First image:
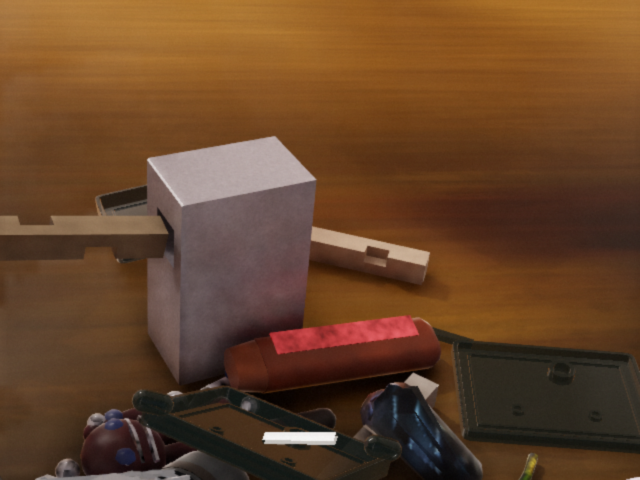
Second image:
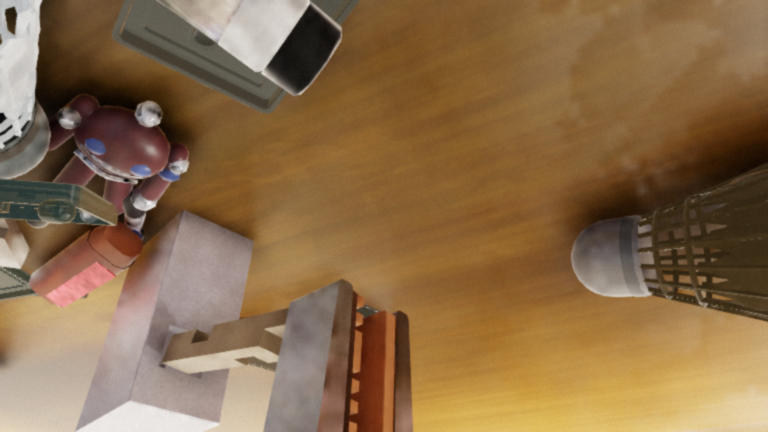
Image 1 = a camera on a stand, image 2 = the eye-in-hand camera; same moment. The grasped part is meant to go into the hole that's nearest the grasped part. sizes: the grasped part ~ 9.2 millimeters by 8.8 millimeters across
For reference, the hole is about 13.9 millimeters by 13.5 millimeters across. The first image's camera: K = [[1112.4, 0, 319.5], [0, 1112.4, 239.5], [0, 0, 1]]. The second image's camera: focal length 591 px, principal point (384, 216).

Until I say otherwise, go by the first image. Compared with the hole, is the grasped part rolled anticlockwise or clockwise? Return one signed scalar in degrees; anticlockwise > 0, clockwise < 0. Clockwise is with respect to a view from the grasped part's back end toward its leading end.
-4
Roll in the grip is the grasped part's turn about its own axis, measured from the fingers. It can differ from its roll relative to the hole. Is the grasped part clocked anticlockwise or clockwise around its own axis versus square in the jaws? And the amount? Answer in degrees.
Clockwise, 3°
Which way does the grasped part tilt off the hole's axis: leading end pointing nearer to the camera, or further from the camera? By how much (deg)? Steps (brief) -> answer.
Leading end at (161, 236)
30 mm back along its center line: (61, 237)
If it were straight, that would be at (62, 257)
The difference has a component of 0.9 px nearer to the camera
At about 0.77 px/mm, that's 0.9 / 0.77 = 1.2 mm
Its back end leans asin(1.2 / 30) = 2° that way, so its leading end points further from the camera
Answer: Further, 2°
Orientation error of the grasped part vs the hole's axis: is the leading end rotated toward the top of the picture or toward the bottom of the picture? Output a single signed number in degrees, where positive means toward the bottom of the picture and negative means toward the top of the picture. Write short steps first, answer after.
Leading end at (161, 236)
30 mm back along its center line: (61, 237)
If it were straight, that would be at (62, 257)
The difference has a component of 19.4 px toward the top of the picture
At about 3.51 px/mm, that's 19.4 / 3.51 = 5.5 mm
Its back end leans asin(5.5 / 30) = 11° that way, so its leading end points toward the bottom of the picture
Answer: +11
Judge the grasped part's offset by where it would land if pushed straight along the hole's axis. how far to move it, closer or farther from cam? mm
farther, 3.0 mm
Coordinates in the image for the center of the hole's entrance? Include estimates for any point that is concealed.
(165, 237)
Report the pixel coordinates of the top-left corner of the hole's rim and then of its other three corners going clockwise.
(157, 206), (174, 230), (173, 268), (157, 243)
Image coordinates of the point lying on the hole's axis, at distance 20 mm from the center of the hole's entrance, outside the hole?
(101, 250)
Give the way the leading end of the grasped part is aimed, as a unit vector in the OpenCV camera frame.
[0.89, -0.01, 0.46]
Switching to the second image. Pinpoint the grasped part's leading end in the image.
(180, 354)
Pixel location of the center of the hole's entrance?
(185, 351)
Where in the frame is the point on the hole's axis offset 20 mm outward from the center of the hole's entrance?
(217, 332)
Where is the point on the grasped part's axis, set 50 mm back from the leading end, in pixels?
(277, 336)
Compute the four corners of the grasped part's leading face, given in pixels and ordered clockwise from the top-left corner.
(172, 334), (198, 346), (187, 373), (161, 362)
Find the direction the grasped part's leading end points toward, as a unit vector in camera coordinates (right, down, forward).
[-0.71, 0.24, 0.66]
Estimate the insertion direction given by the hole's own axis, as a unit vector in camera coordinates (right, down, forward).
[-0.67, 0.42, 0.61]
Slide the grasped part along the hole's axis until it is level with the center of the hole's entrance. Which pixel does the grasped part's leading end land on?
(177, 356)
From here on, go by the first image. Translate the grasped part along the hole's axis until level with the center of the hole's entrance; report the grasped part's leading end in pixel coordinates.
(168, 235)
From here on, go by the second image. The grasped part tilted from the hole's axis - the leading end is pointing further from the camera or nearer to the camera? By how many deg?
Further, 4°
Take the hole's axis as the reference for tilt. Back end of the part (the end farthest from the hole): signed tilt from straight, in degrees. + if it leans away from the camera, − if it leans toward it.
-4°
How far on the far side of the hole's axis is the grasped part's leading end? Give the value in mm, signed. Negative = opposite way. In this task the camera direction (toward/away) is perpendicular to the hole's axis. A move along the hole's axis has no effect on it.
-3.0
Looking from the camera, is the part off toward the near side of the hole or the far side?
Near side
